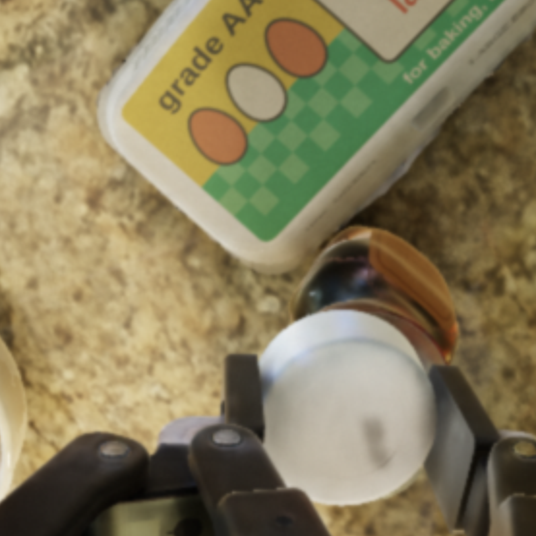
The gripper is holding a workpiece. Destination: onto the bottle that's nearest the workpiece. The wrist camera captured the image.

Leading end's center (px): [338, 394]
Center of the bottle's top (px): [362, 447]
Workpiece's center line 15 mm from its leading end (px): [346, 419]
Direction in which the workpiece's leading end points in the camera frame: [0.00, -0.29, 0.96]
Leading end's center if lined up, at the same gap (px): [358, 480]
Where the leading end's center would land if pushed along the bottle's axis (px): [343, 366]

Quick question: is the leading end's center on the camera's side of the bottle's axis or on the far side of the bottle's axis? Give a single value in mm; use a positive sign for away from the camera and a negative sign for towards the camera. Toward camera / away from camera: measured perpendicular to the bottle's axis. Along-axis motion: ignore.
-23.0

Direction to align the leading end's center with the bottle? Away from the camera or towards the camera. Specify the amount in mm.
Away, 23.0 mm

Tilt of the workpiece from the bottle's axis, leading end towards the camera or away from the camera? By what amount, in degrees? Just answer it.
Away, 7°

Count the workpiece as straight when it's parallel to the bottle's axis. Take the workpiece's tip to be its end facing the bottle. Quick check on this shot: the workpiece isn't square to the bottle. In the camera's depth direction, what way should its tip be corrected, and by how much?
Toward the camera, 7°

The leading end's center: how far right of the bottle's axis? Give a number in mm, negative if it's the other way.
-7.6

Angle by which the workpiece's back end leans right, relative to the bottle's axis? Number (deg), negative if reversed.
10

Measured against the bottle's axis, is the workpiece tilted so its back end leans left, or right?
Right
